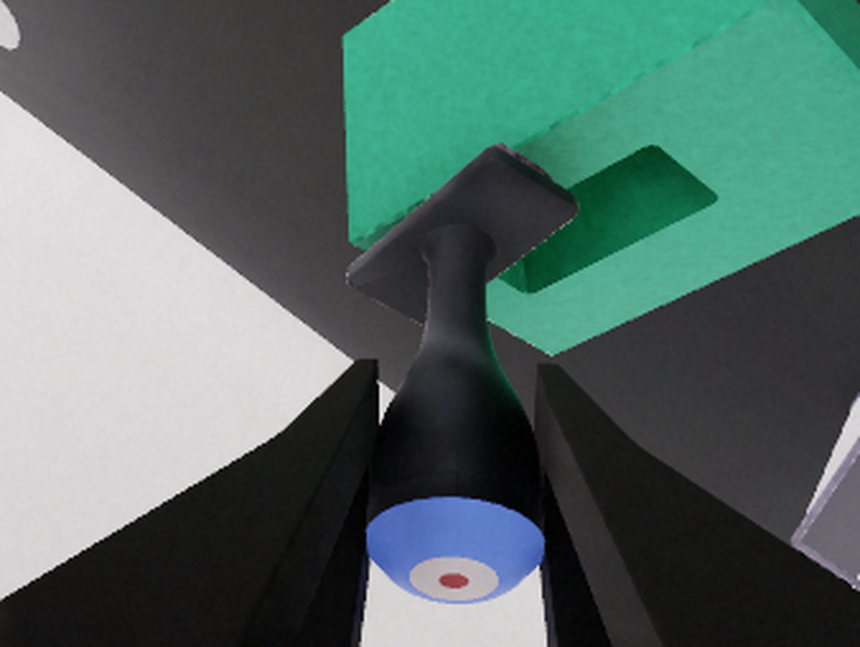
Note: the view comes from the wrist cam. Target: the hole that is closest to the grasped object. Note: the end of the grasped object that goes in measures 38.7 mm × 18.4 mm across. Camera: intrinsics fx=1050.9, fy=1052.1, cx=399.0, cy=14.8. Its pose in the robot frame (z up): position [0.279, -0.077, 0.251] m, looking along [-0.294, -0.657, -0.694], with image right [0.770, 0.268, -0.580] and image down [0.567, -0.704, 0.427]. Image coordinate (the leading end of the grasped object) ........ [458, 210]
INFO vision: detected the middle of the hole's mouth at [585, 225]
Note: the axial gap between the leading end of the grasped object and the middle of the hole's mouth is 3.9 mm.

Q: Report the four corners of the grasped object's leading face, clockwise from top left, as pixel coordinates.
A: [369, 245], [495, 136], [554, 173], [425, 276]
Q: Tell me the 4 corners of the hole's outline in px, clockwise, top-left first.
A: [452, 250], [653, 141], [722, 199], [527, 296]
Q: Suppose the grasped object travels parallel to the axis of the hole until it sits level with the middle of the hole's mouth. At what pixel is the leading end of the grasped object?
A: [456, 191]
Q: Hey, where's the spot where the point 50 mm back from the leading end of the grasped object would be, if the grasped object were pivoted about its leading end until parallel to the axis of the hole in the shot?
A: [496, 521]
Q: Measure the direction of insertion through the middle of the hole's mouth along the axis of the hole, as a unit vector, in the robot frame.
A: [-0.65, 0.00, -0.76]
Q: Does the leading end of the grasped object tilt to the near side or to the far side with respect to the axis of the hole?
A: Far side
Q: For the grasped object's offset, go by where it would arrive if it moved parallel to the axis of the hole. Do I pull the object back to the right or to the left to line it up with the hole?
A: right
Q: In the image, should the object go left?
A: No
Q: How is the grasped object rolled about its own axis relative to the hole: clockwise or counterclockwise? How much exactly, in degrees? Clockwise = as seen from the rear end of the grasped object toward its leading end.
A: Counterclockwise, 10.8°
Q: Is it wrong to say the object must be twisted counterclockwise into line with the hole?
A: Yes
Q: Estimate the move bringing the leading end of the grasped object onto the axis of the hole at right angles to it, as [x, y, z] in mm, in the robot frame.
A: [19.7, -5.2, -16.9]
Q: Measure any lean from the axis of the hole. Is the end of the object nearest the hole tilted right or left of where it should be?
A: right
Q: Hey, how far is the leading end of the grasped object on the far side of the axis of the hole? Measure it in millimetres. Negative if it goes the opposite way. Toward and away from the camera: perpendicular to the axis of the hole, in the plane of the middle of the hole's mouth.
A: -16.1
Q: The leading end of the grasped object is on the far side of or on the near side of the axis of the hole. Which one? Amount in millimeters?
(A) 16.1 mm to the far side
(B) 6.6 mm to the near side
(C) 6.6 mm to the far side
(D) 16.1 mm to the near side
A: D
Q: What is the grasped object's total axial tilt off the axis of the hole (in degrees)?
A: 10.1°
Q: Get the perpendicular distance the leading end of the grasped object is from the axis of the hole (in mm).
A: 26.5 mm
